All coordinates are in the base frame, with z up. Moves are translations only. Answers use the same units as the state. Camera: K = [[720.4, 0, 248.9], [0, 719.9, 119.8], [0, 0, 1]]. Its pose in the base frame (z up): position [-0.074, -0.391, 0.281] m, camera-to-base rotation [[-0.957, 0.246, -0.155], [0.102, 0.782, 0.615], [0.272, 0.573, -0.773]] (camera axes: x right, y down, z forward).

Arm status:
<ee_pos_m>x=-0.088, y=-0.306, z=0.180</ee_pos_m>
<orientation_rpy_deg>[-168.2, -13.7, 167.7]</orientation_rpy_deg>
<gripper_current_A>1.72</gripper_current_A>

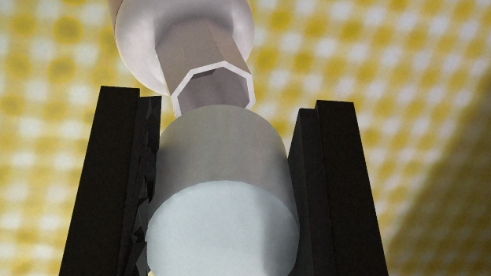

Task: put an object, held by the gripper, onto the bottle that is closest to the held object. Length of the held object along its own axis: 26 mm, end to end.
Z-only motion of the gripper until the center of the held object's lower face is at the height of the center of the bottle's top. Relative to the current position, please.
x=0.000, y=0.000, z=-0.030

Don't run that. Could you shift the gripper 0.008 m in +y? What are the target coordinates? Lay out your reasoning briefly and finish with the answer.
Now at x=-0.088, y=-0.306, z=0.180
Move by x=0.000, y=0.008, z=0.000
x: -0.088 + 0.000 = -0.088
y: -0.306 + 0.008 = -0.298
z: 0.180 + 0.000 = 0.180
So: x=-0.088, y=-0.298, z=0.180
